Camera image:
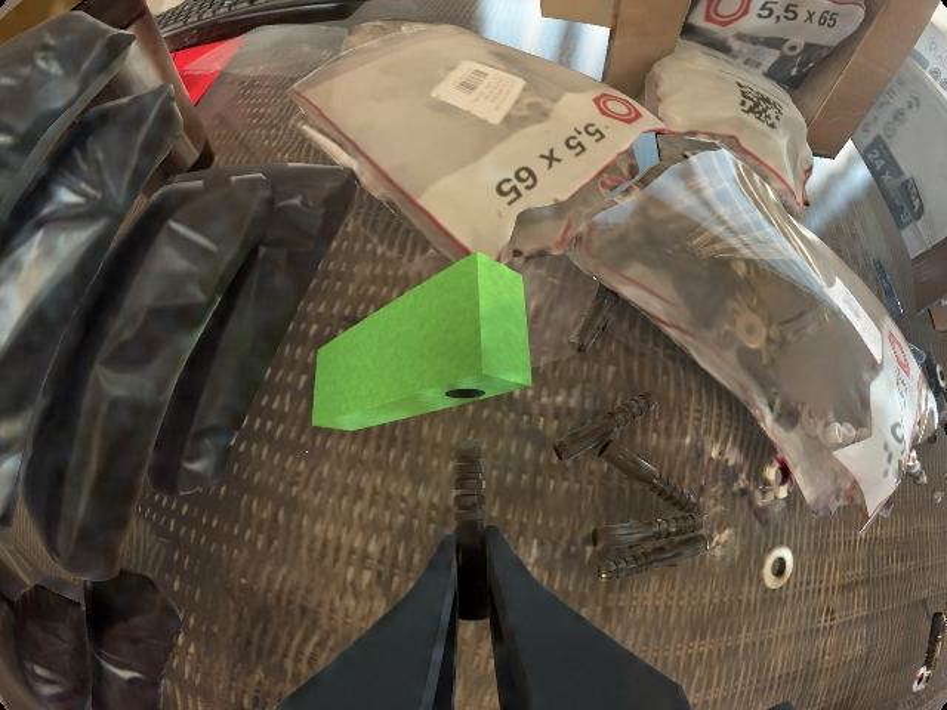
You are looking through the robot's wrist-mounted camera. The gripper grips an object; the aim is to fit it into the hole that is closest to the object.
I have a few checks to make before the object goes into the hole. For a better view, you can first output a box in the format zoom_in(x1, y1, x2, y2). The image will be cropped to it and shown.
zoom_in(340, 370, 530, 560)
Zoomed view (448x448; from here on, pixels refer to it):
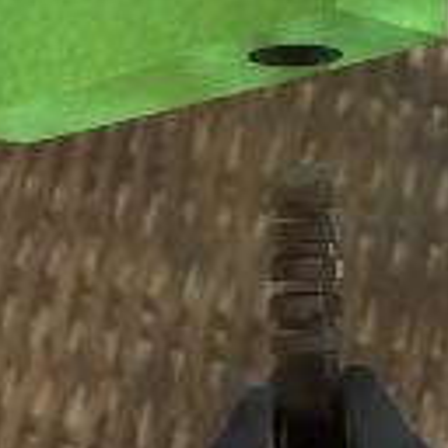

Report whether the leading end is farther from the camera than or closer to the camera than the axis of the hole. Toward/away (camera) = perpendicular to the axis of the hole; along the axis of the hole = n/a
farther

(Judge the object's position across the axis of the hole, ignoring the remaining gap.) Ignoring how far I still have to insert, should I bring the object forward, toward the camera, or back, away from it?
I should bring it forward.

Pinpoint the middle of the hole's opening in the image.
(295, 56)

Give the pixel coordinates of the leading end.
(300, 166)

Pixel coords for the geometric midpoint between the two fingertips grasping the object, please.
(309, 411)

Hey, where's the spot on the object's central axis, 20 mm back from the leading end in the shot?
(306, 323)

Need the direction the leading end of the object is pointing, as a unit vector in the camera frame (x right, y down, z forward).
[-0.04, -0.92, 0.39]

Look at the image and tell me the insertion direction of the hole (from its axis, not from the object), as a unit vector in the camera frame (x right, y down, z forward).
[-0.03, -0.94, 0.33]

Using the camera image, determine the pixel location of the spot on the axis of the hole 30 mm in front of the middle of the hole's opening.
(302, 306)

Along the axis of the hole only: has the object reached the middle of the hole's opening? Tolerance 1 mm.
no

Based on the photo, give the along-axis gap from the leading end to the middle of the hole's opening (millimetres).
12.4

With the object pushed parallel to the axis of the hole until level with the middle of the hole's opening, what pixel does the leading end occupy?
(297, 72)

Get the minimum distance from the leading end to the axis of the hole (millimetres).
8.9
